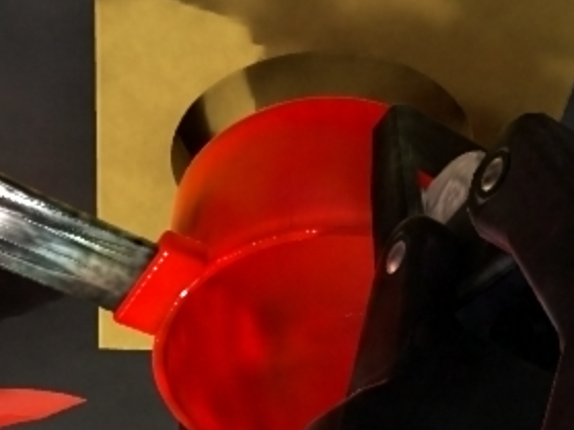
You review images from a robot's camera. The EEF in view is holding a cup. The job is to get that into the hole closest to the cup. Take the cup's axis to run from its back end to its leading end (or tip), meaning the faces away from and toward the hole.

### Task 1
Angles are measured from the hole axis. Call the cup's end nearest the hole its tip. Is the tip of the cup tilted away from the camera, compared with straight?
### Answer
Yes

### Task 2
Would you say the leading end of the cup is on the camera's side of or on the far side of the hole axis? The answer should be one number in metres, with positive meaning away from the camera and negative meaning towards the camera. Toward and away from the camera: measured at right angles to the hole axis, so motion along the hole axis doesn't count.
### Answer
0.0002
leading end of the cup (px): (327, 212)
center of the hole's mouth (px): (324, 162)
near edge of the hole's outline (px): (319, 50)
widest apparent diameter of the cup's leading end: 294 px
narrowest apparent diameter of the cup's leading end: 224 px
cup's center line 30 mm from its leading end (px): (334, 342)
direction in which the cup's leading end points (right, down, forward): [-0.09, -0.62, 0.78]
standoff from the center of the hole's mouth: 0.0112 m
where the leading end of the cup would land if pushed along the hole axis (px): (325, 163)
